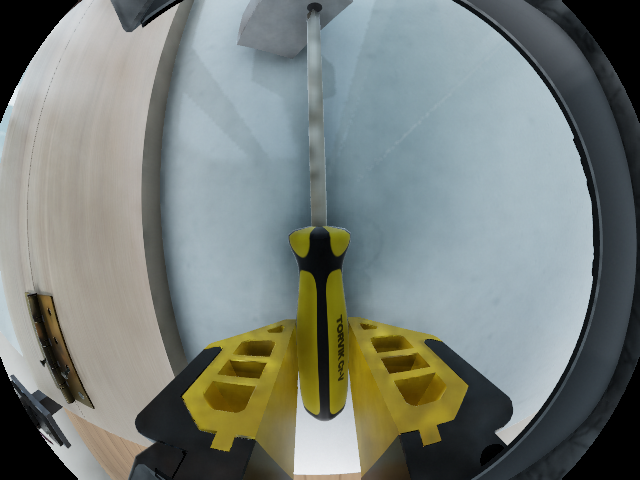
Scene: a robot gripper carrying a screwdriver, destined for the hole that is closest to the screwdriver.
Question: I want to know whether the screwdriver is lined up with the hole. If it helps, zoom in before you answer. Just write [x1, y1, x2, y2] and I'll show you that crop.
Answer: [250, 0, 350, 100]
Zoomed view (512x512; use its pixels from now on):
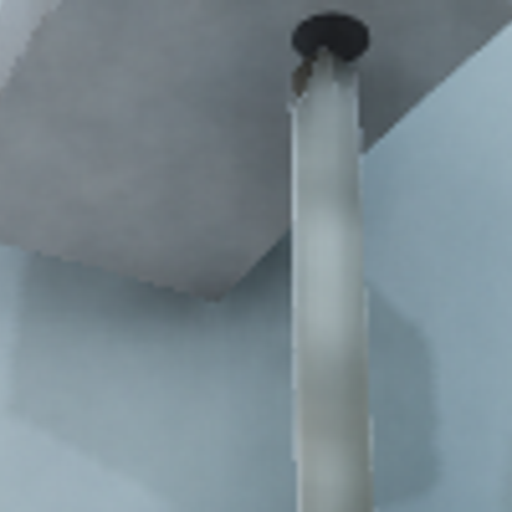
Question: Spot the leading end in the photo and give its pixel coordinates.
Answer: [323, 53]
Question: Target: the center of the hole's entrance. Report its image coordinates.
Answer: [331, 39]
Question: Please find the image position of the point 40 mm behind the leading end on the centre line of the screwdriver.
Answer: [331, 431]
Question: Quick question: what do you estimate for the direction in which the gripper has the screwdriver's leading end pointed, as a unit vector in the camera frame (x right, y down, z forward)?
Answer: [-0.03, -0.99, -0.16]
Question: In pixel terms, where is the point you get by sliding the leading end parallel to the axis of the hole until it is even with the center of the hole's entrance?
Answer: [322, 40]
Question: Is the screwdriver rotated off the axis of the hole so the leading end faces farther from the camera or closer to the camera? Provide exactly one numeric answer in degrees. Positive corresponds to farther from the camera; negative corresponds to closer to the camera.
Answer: -6
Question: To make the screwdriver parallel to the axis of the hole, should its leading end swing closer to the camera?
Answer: No
